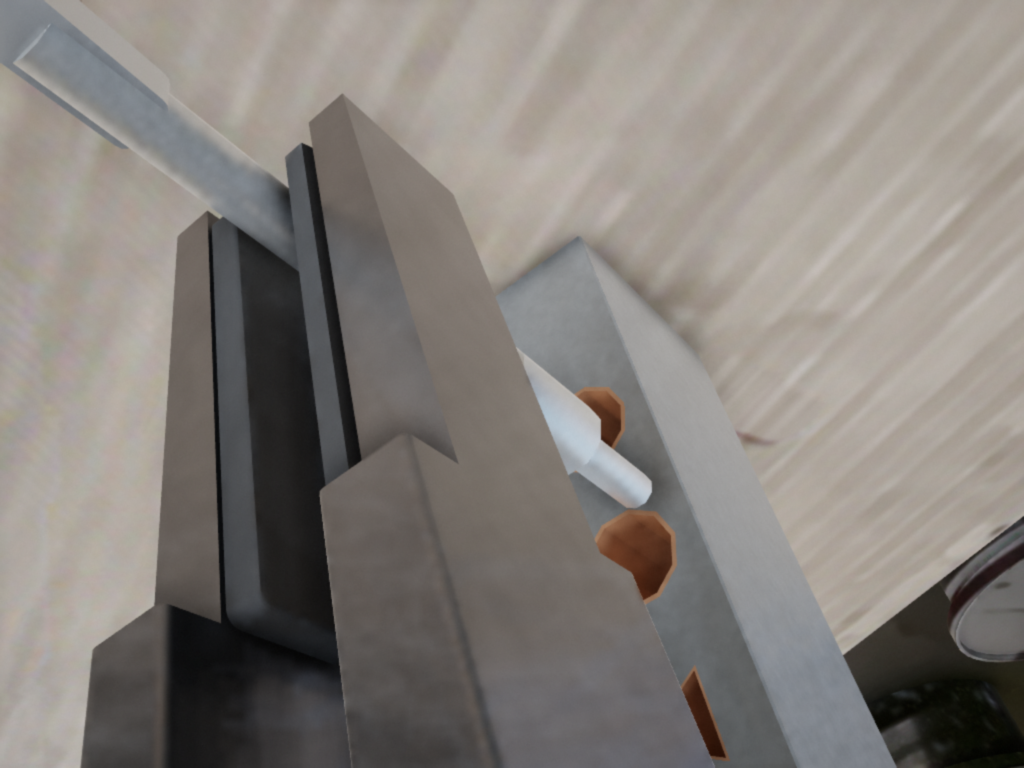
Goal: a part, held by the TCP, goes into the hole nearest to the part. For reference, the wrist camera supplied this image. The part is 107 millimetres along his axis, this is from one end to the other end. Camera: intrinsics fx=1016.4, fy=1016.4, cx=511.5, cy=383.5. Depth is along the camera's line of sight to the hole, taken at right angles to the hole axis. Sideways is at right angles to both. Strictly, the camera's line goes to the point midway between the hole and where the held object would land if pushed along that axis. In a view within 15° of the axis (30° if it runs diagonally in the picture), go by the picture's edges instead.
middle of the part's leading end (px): (635, 491)
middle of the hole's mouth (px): (629, 559)
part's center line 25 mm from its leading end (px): (519, 401)
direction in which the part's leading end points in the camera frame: [0.59, 0.46, 0.66]
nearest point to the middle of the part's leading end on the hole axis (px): (601, 541)
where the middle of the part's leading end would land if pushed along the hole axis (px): (662, 511)
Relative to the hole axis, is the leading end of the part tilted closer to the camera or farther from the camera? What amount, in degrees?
0.4 deg closer
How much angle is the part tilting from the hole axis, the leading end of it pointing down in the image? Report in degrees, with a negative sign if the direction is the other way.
0.5
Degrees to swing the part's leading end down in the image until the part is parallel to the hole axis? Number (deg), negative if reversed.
-0.5
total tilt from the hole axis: 0.6 deg
